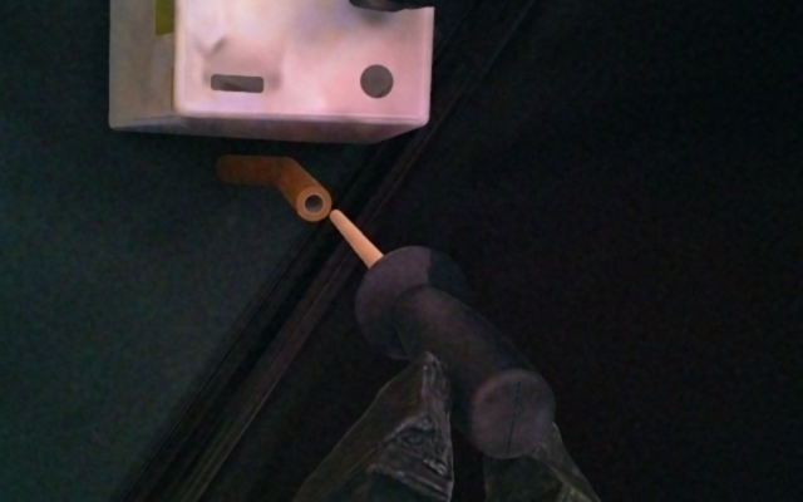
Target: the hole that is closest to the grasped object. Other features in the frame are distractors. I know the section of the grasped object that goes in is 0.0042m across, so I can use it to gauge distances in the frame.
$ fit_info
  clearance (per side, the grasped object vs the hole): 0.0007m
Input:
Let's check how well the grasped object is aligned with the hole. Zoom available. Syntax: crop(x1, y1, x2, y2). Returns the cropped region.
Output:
crop(270, 160, 400, 290)
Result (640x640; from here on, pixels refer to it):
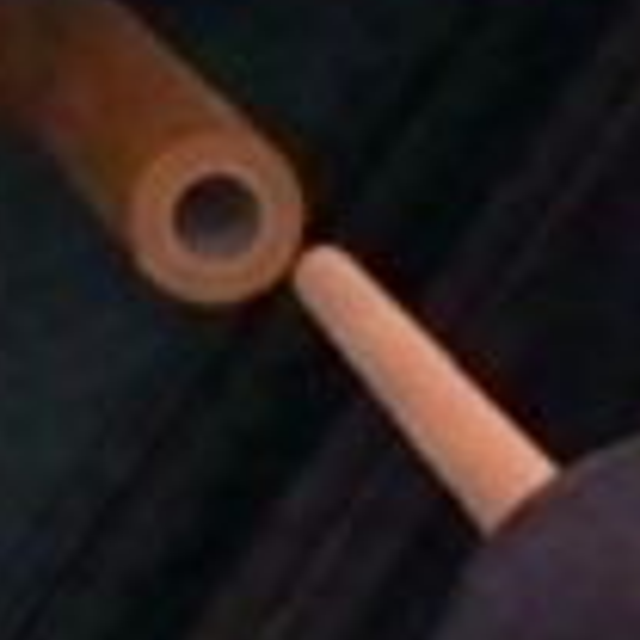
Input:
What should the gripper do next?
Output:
Move the grasped object 4.1 mm left and 1.4 mm up in the image. Then slide it straight in.
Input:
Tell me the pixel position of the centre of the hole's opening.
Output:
[217, 218]
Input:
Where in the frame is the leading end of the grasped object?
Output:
[321, 273]
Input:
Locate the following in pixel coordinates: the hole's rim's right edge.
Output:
[263, 215]
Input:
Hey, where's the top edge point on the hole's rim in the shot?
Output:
[215, 172]
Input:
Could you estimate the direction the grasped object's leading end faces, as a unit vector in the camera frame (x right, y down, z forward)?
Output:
[-0.27, -0.26, 0.93]
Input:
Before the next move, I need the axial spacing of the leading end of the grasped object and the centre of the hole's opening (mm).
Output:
10.5 mm
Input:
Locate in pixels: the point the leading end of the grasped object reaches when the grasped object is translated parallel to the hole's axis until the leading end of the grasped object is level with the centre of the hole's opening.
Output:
[284, 236]
